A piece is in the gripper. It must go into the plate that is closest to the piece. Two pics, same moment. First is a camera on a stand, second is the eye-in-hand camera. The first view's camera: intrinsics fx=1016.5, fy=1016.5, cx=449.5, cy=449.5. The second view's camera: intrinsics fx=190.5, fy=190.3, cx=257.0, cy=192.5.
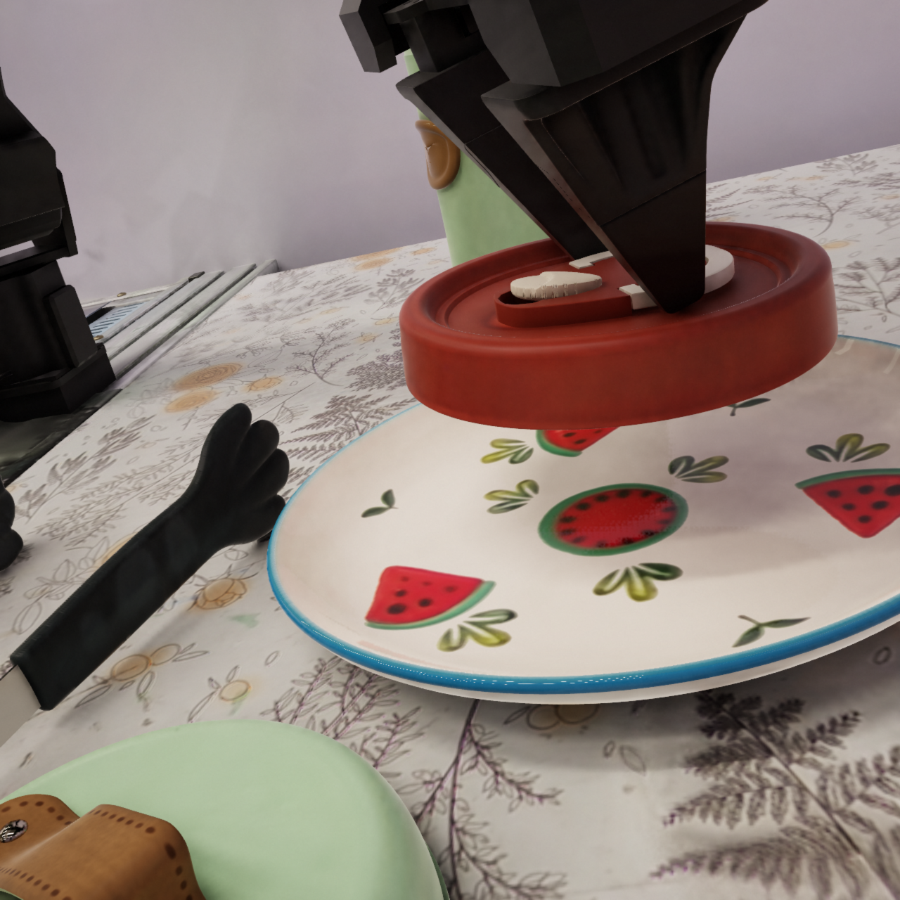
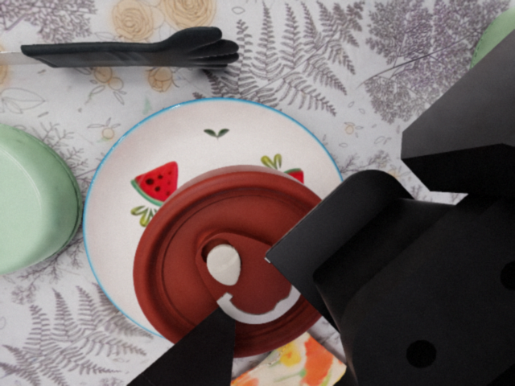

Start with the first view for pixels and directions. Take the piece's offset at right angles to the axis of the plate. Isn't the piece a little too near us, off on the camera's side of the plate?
No
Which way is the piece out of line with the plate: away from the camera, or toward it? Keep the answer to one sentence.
It is out of line away from the camera.
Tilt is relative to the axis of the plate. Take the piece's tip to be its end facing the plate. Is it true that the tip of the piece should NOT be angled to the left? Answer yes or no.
yes
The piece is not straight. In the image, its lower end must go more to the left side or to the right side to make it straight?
right
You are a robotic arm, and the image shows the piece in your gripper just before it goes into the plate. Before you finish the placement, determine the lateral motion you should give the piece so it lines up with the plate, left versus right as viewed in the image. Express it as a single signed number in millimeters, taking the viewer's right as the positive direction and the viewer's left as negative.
-4 mm
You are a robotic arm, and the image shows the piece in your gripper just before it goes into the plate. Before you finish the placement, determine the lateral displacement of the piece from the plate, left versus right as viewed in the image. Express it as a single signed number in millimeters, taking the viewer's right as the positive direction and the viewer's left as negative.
+4 mm
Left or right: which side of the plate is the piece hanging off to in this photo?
right
